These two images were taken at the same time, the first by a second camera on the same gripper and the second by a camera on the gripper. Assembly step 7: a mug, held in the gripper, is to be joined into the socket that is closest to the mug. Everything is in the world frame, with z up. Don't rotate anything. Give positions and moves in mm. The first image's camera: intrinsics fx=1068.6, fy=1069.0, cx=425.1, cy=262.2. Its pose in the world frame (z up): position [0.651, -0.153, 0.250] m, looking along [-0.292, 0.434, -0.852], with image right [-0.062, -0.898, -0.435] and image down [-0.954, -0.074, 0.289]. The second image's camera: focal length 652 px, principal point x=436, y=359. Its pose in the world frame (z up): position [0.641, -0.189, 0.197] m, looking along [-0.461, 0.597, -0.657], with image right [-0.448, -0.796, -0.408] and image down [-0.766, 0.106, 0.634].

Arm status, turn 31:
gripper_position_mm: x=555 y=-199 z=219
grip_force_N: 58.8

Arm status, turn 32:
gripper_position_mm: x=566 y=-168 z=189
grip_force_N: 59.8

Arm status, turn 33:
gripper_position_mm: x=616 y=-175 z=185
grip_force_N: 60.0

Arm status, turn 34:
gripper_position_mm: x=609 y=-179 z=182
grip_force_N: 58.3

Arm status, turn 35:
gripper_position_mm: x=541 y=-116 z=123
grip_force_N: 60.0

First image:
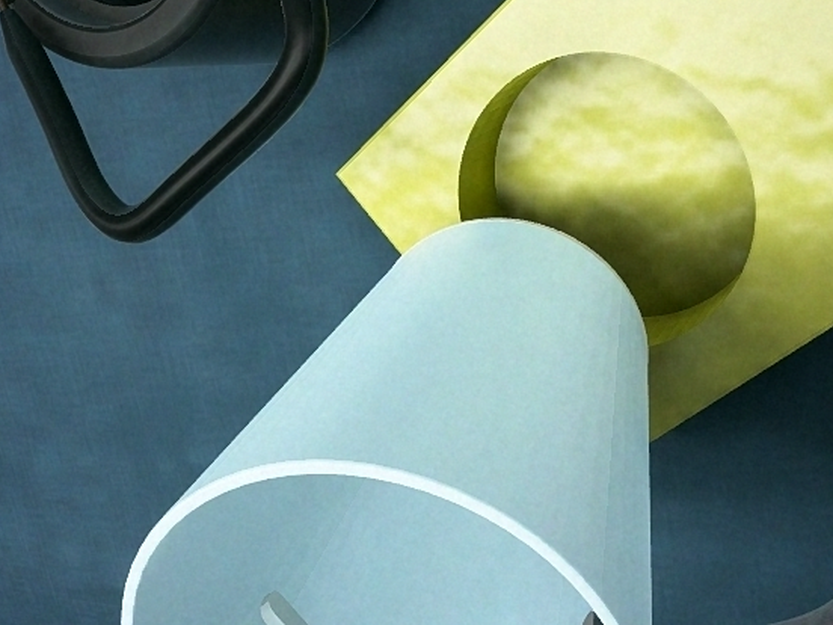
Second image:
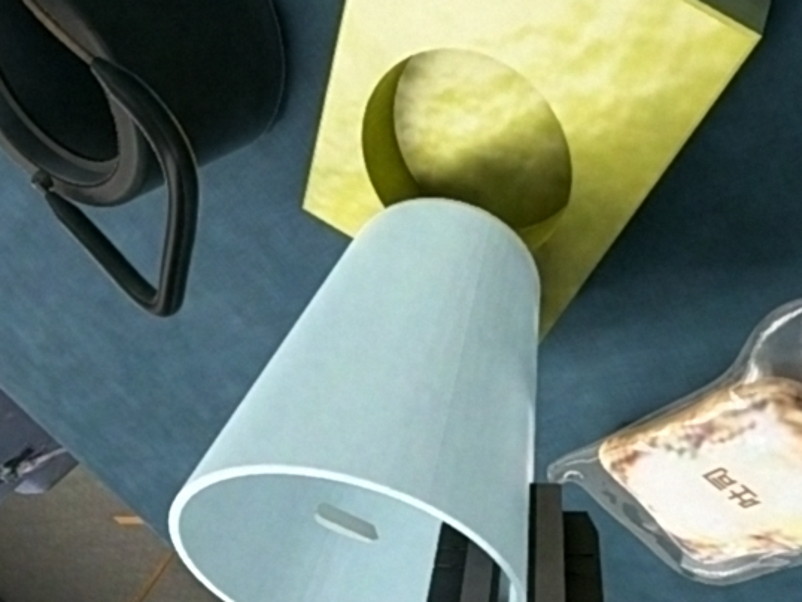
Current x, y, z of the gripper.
x=541 y=-116 z=123
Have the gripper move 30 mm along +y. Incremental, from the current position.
x=0 y=30 z=0
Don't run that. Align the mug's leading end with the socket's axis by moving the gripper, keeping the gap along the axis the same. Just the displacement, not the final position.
x=31 y=-18 z=0
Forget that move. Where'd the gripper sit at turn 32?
x=566 y=-168 z=189
